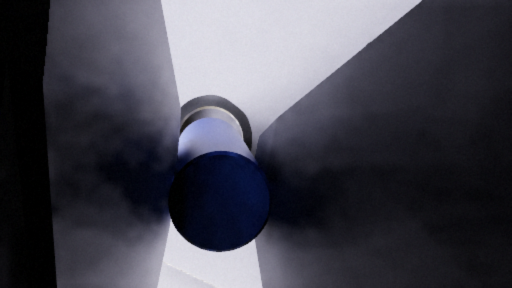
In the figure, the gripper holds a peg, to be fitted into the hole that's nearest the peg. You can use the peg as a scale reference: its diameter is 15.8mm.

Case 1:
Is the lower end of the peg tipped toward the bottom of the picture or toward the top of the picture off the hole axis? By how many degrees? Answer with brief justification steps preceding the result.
Lower end at (210, 149)
30 mm back along its center line: (215, 176)
If it were straight, that would be at (206, 147)
The difference has a component of 28.7 px toward the bottom of the picture
At about 5.4 px/mm, that's 28.7 / 5.4 = 5.3 mm
Its top leans asin(5.3 / 30) = 10° that way, so its lower end points toward the top of the picture
Answer: Up, 10 degrees
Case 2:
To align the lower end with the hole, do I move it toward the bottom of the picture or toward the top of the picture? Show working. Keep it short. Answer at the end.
Lower end at (210, 149), hole at (209, 139)
Gap along the axis ≈ 7.6 mm
Pushed straight in, it lands at (211, 150)
Its miss has a component of 11.1 px toward the bottom of the picture
Scale that way ≈ 3.93 px/mm
Offset = 11.1 / 3.93 = 2.8 mm
Answer: Up
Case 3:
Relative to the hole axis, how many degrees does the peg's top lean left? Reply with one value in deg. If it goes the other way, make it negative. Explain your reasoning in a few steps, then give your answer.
Lower end at (210, 149)
30 mm back along its center line: (215, 176)
If it were straight, that would be at (206, 147)
The difference has a component of 8.8 px right
At about 5.42 px/mm, that's 8.8 / 5.42 = 1.6 mm
Its top leans asin(1.6 / 30) = 3° that way, so its lower end points left
Answer: -3
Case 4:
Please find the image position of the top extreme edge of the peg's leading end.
(210, 117)
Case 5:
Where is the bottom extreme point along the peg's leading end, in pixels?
(210, 182)
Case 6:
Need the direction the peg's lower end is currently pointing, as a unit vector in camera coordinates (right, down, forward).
[-0.12, -0.15, 0.98]
